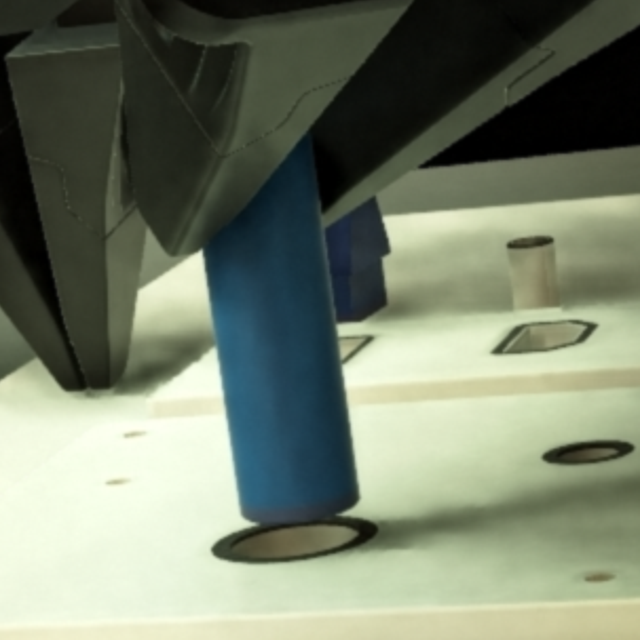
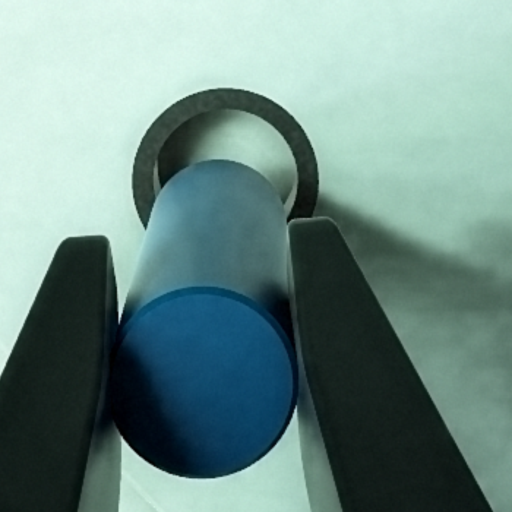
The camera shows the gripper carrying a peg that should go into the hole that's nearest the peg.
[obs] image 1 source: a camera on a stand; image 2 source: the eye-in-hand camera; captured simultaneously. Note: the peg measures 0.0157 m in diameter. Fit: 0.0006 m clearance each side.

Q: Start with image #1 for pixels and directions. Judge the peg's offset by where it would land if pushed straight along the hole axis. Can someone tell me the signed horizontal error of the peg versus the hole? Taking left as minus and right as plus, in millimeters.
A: +1.4 mm
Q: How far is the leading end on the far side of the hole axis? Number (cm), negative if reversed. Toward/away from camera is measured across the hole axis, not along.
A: -0.39
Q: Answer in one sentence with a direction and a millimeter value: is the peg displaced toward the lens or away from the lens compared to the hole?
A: It is displaced 3.9 mm toward the lens.
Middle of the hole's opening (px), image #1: [294, 539]
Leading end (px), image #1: [300, 509]
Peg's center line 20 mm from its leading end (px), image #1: [279, 359]
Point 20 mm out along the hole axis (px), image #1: [274, 391]
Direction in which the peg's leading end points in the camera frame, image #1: [0.15, 0.97, 0.19]
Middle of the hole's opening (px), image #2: [225, 181]
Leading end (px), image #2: [218, 226]
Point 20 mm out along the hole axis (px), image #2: [220, 227]
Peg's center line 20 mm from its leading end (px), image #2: [213, 278]
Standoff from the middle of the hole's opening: 0.49 cm
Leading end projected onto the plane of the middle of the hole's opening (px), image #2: [219, 215]
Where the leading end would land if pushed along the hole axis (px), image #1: [305, 545]
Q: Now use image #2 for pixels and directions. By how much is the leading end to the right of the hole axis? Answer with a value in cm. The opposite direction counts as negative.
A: -0.07
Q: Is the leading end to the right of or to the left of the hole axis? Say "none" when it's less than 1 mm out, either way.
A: none
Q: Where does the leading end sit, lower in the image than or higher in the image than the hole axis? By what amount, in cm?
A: 0.41 cm lower
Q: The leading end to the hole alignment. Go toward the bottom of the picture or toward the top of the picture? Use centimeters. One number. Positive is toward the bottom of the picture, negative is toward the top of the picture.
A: -0.41
